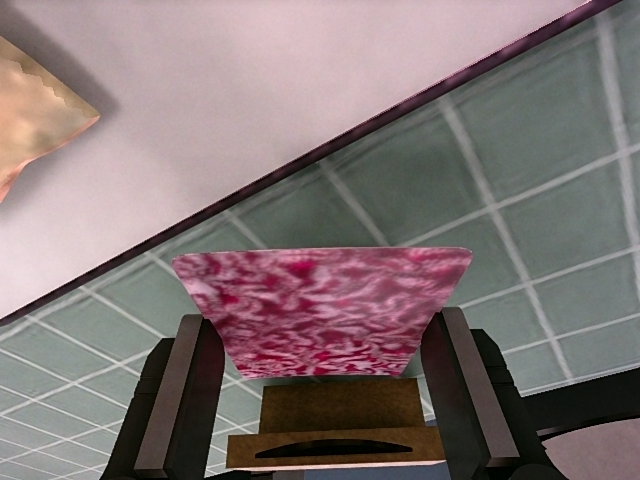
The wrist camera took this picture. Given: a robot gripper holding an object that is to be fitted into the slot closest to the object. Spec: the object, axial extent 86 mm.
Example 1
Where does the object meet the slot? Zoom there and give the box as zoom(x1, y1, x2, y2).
zoom(130, 100, 510, 480)
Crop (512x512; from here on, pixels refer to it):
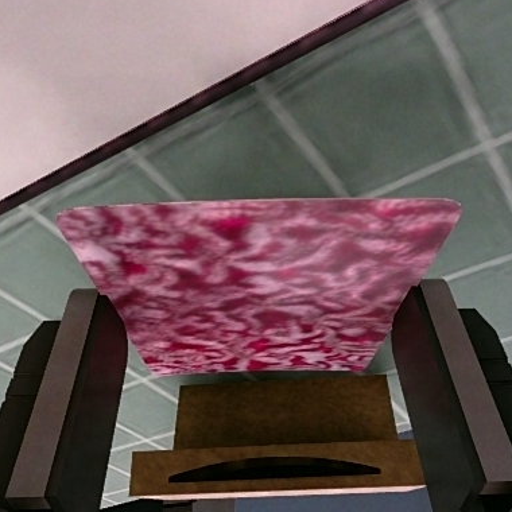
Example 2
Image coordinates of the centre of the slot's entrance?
(272, 467)
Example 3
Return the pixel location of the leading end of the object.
(259, 371)
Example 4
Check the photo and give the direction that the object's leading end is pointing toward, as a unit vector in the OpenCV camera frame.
[0.00, 0.55, 0.83]
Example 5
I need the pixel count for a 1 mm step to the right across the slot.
3.5
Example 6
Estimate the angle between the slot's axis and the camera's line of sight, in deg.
6
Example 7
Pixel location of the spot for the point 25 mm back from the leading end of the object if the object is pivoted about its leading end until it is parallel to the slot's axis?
(247, 347)
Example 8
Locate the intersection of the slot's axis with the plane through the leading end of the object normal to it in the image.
(263, 460)
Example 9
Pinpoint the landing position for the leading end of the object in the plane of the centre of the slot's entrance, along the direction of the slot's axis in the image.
(268, 389)
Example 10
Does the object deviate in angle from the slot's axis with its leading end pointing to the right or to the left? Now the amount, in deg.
6 degrees left
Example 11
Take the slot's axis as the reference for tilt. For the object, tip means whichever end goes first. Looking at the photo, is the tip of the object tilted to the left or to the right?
To the left.
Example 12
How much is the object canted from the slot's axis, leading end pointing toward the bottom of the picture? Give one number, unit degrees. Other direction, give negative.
2
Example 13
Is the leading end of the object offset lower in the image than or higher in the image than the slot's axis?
Higher
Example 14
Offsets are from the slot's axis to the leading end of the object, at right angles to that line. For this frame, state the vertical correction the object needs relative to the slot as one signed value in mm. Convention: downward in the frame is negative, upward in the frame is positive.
-21.4 mm
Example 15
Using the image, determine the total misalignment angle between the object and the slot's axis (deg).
7
